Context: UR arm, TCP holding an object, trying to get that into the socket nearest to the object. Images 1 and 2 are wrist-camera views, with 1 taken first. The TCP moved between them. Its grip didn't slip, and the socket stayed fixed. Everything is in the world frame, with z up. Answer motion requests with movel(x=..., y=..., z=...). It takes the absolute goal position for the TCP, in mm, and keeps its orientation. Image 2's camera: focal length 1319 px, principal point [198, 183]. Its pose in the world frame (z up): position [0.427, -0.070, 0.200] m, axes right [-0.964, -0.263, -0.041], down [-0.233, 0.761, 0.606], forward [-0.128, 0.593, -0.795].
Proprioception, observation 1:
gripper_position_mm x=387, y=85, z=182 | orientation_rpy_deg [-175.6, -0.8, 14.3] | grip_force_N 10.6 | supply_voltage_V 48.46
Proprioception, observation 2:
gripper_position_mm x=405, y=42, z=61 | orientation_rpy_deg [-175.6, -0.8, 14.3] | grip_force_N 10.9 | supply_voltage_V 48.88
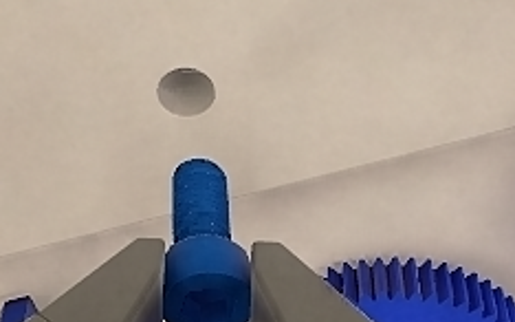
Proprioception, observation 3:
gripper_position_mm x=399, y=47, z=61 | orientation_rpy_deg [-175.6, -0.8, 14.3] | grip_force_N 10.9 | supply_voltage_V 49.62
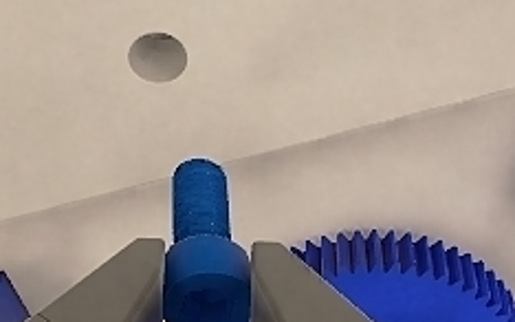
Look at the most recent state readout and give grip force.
10.9 N

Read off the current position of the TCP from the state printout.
x=399, y=47, z=61

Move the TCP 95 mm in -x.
movel(x=304, y=47, z=61)
